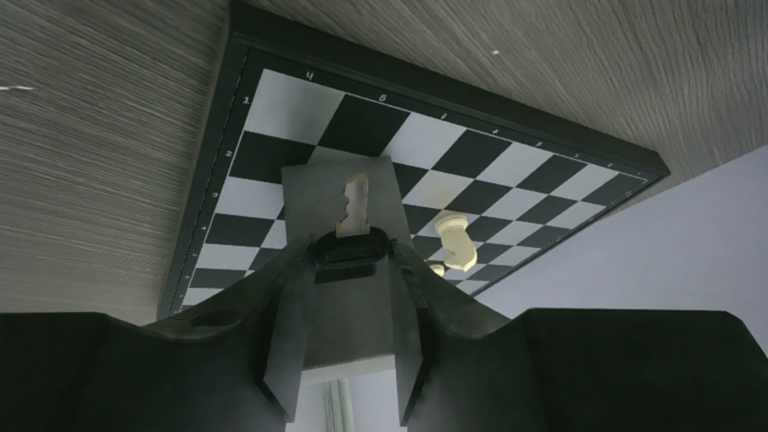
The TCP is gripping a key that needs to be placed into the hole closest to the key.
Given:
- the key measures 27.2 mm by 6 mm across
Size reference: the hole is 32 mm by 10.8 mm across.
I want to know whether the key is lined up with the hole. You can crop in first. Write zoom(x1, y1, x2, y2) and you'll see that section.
zoom(160, 92, 500, 432)
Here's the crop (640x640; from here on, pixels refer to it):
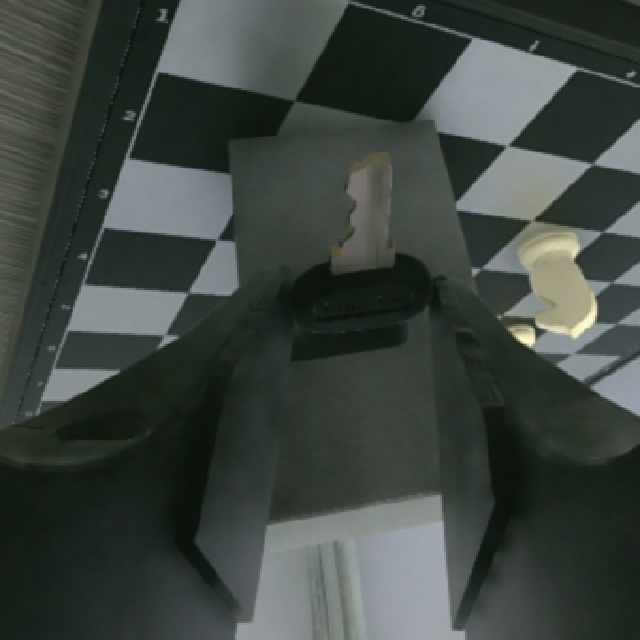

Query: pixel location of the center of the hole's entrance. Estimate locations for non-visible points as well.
(342, 333)

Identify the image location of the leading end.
(361, 320)

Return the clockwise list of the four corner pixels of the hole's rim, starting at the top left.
(273, 322), (403, 304), (411, 344), (277, 364)

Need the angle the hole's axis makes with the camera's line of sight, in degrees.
25°

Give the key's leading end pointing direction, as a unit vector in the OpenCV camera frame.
[-0.08, 0.43, 0.90]

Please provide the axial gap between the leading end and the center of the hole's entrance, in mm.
27 mm

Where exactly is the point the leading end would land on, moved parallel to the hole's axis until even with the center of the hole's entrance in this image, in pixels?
(361, 370)

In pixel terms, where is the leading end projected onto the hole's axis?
(339, 280)

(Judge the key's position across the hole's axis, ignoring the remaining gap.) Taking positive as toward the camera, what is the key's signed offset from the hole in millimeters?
+9 mm

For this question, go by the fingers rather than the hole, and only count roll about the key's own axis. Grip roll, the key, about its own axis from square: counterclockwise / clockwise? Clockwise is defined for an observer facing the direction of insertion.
counterclockwise

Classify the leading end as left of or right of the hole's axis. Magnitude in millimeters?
right, 4 mm

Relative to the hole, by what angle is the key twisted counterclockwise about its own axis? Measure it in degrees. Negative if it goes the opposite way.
0

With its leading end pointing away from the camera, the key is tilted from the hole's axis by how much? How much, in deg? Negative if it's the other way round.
+6

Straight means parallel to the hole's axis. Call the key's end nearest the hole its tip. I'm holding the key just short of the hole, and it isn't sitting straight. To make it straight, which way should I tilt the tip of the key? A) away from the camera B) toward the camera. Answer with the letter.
B
